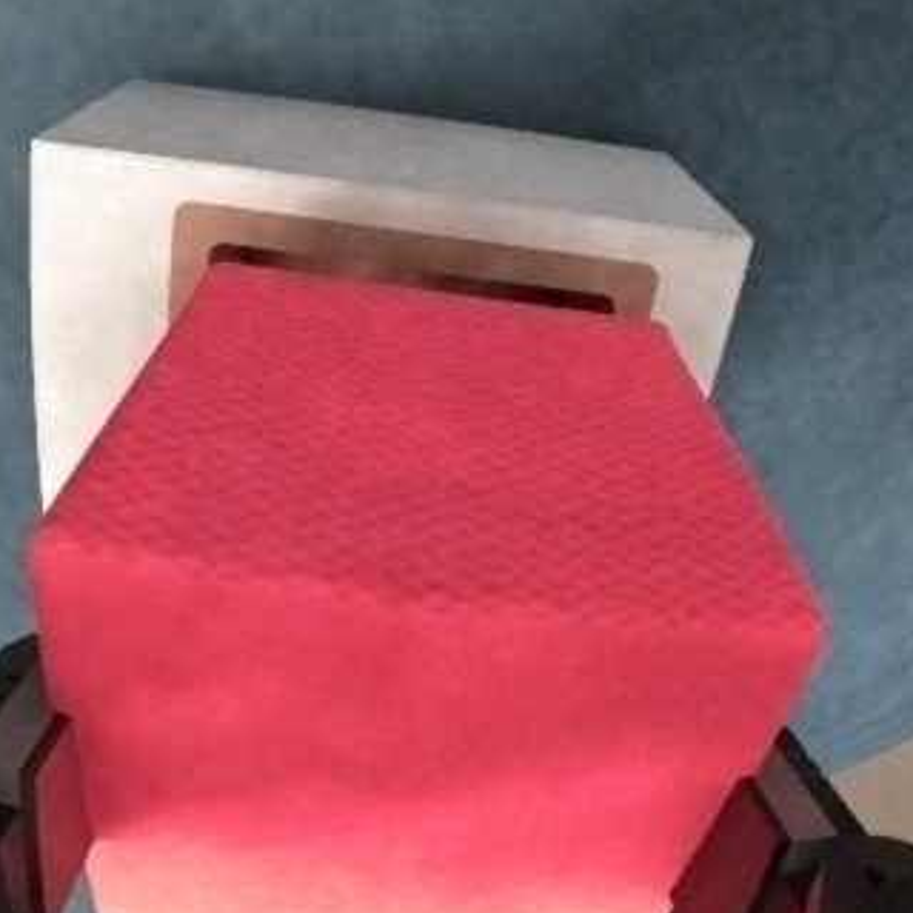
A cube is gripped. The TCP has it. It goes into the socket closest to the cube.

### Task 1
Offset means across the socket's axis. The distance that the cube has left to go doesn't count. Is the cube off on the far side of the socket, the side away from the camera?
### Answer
No
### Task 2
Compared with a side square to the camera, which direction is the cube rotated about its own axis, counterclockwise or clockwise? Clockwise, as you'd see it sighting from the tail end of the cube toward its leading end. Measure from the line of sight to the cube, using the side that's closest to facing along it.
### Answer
clockwise
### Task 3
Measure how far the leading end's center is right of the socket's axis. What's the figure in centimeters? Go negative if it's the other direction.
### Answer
0.40
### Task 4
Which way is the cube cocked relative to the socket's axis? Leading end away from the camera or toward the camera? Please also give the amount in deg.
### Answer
away, 1.0°
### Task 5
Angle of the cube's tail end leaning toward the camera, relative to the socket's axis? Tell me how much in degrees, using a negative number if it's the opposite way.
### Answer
1.0
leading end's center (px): [411, 483]
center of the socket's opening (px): [389, 447]
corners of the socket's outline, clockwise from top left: [207, 240], [619, 295], [537, 604], [195, 564]
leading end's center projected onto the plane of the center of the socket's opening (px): [411, 421]
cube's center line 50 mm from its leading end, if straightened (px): [410, 716]
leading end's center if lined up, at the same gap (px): [386, 511]
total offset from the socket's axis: 0.71 cm
